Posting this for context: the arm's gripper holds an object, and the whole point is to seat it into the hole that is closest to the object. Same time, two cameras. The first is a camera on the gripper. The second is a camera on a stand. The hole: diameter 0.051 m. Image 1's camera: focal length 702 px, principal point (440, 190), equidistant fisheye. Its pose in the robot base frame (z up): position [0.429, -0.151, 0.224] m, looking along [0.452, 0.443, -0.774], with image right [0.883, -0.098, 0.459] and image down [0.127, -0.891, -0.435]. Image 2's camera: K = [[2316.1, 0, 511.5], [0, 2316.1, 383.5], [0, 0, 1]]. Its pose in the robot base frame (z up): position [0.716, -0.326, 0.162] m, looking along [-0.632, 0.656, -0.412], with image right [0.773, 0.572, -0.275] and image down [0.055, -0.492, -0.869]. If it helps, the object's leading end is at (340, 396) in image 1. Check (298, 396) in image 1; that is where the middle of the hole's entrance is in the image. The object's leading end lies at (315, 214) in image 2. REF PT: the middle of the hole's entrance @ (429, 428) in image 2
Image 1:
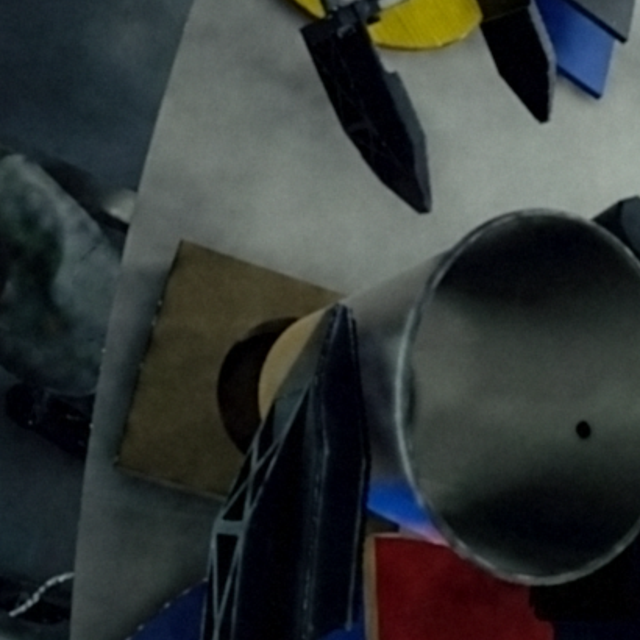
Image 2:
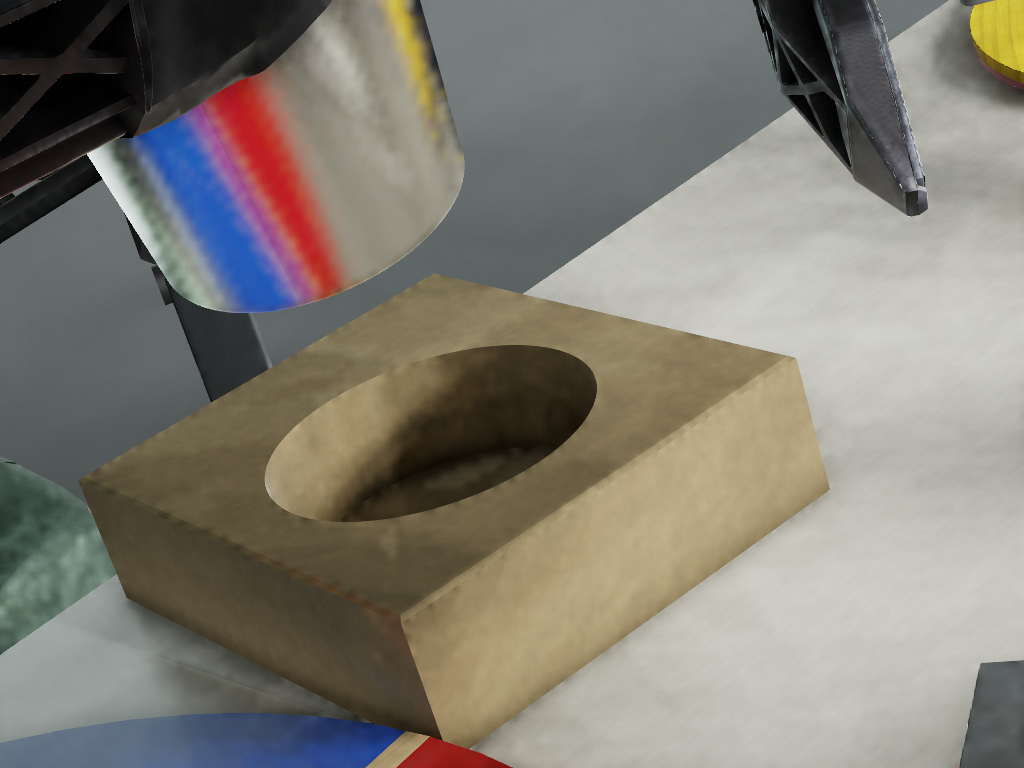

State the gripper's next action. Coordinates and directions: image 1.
Swing the object's tail end 7° to the left and 10° toward the top of the picture, pivoting on its leading end. Shift the object 7 mm toward the top of the picture. Then guide it straight in.
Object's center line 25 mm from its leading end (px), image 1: (388, 397)
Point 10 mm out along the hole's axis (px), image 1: (308, 390)
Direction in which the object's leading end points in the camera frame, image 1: [-0.55, 0.24, 0.80]
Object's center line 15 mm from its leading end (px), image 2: (275, 126)
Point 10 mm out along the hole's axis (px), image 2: (409, 369)
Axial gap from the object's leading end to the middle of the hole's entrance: 39 mm
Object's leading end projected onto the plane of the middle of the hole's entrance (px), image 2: (397, 452)
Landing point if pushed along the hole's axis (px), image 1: (297, 419)

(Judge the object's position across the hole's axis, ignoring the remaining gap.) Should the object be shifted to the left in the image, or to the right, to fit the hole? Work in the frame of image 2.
It should be shifted to the right.

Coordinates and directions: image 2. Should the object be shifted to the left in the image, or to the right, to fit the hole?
It should be shifted to the right.
